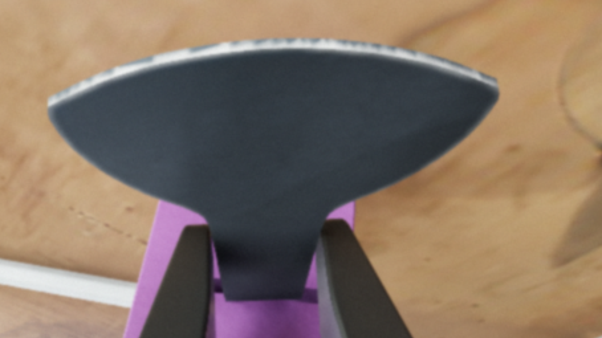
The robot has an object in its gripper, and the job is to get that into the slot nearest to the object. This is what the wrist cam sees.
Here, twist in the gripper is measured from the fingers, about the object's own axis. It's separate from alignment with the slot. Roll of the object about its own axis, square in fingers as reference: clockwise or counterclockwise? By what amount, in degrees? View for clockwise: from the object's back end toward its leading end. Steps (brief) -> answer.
Across its leading end, its midline runs from [225, 298] to [301, 296]
Square in the fingers, that would run from [225, 298] to [301, 296]
So it's rolled about 0°
Answer: 0°
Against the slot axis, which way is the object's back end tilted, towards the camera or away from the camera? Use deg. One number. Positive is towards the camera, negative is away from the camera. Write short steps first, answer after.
If it were straight, the object would be seen about 32° from end-on
It's seen about 19° from end-on
Its back end leans 32 - 19 = 13° towards the camera, so its leading end points away from the camera
Answer: 13
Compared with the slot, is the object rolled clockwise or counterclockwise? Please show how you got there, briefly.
Across its leading end, its midline runs from [225, 298] to [301, 296]
Matched to the slot, that would run from [225, 292] to [301, 302]
So it's rolled about 9° counterclockwise
Answer: Counterclockwise
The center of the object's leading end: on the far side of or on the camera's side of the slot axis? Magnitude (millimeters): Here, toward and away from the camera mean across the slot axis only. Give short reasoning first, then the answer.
Leading end at [263, 297], slot at [265, 290]
Gap along the axis ≈ 0.2 mm
Pushed straight in, it lands at [263, 298]
Its miss has a component of 7.2 px towards the camera
Scale that way ≈ 4.7 px/mm
Offset = 7.2 / 4.7 = 1.5 mm
Answer: 1.5 mm to the camera's side
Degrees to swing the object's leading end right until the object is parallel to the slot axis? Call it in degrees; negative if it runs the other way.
1
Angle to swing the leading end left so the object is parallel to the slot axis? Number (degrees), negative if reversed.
-1
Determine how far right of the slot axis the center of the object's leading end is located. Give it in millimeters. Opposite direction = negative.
-0.4
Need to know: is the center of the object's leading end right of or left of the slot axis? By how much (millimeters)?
0.4 mm left
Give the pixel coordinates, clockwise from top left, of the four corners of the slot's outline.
[212, 277], [322, 289], [320, 304], [209, 292]
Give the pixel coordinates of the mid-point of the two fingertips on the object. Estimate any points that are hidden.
[256, 236]
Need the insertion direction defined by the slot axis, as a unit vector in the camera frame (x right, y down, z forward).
[0.06, 0.64, 0.77]
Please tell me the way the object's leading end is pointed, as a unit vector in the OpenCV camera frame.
[0.05, 0.46, 0.89]
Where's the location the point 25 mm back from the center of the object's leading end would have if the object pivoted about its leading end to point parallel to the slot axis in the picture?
[262, 212]
